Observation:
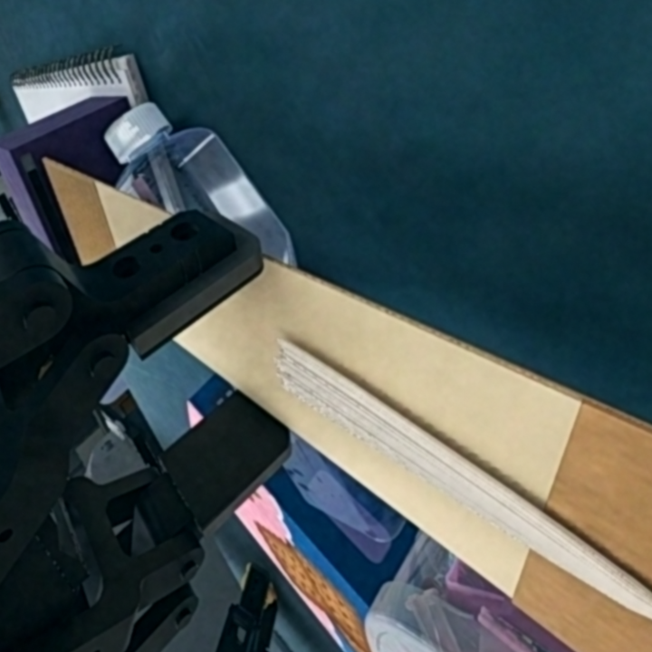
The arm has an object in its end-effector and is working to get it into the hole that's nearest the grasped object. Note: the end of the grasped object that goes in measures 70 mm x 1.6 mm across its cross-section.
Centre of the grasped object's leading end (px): [66, 219]
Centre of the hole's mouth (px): [58, 233]
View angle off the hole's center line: 28 degrees
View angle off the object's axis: 38 degrees
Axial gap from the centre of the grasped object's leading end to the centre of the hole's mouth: 10 mm
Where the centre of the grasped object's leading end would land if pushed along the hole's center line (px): [58, 214]
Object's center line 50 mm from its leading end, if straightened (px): [117, 250]
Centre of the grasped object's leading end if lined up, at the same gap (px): [66, 239]
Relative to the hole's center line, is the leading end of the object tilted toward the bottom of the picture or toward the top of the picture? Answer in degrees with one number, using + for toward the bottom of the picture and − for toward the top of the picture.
-7
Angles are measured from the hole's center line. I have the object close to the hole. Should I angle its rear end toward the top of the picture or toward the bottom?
Top
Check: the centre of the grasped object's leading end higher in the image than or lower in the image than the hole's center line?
Higher
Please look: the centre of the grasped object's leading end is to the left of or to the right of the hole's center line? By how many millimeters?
0 mm
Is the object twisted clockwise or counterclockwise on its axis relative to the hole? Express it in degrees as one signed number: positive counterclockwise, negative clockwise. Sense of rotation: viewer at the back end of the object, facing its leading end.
1
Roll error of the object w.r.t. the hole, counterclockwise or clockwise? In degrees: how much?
Counterclockwise, 1 degree
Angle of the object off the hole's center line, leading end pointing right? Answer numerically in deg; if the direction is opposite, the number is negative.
-8
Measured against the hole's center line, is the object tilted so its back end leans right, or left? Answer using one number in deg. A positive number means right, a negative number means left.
8
